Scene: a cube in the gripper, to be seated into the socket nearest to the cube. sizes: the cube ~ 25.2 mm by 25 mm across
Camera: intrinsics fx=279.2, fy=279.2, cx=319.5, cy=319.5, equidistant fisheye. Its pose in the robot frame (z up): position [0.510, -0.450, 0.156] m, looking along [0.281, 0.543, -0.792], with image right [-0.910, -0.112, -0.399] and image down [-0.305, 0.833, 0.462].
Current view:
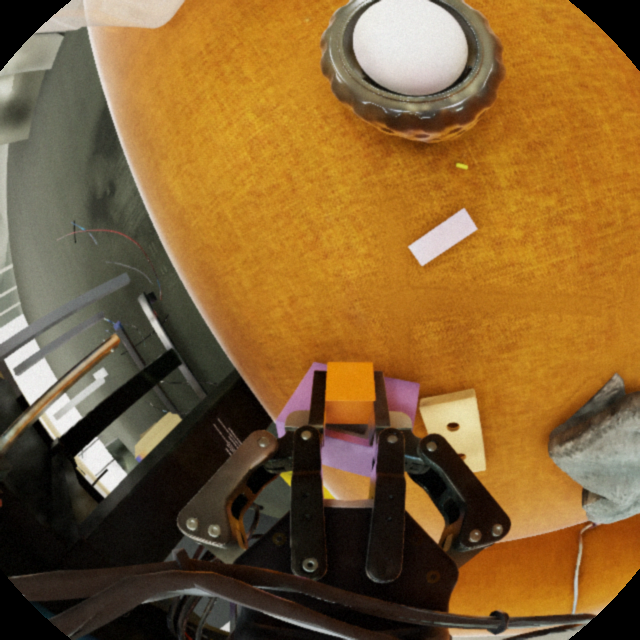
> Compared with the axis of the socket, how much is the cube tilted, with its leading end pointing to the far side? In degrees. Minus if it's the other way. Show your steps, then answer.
Leading end at (348, 405)
20 mm back along its center line: (350, 386)
If it were straight, that would be at (350, 380)
The difference has a component of 5.1 px to the near side
At about 1.25 px/mm, that's 5.1 / 1.25 = 4.1 mm
Its back end leans asin(4.1 / 20) = 12° that way, so its leading end points to the far side
Final answer: 12

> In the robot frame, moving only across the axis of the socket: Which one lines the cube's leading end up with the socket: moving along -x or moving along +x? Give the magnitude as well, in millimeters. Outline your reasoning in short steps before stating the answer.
Move right ≈ -0.2 mm, along [-0.95, -0.14, -0.28]
Move to the far side ≈ -0.4 mm, along [0.28, 0.04, -0.96]
x: -0.2 × -0.95 + -0.4 × 0.28 = 0.1 mm
Final answer: +x, 0.1 mm

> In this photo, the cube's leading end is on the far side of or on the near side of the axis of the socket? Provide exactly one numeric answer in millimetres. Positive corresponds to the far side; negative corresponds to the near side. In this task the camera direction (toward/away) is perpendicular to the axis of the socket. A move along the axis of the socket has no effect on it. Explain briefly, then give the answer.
Leading end at (348, 405), socket at (347, 411)
Gap along the axis ≈ 5.4 mm
Pushed straight in, it lands at (348, 411)
Its miss has a component of 0.5 px to the far side
Scale that way ≈ 1.22 px/mm
Offset = 0.5 / 1.22 = 0.4 mm
Final answer: 0.4

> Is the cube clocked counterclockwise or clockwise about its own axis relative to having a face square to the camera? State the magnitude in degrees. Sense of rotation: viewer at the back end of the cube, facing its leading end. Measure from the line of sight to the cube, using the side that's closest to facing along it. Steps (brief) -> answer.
Across its leading end, its midline runs from (327, 405) to (369, 405)
Square to the camera, that would run from (327, 403) to (369, 406)
So it's rolled about 4° counterclockwise
Final answer: counterclockwise, 4 deg

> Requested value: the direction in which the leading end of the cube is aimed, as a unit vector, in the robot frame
[-0.08, 0.98, -0.19]

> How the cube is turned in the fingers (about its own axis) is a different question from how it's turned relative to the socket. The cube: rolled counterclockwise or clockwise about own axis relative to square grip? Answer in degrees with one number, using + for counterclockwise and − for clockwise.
0

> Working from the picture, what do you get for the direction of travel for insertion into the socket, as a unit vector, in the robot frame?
[-0.15, 0.99, 0.00]

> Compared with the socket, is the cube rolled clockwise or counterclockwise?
counterclockwise

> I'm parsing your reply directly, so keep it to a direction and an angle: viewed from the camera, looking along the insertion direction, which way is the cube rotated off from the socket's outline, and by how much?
counterclockwise 17°
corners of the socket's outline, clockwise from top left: (333, 391), (375, 401), (364, 435), (317, 422)
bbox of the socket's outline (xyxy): [317, 391, 375, 435]
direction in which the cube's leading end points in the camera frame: [0.04, 0.75, 0.66]
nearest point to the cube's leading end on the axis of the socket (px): (348, 405)
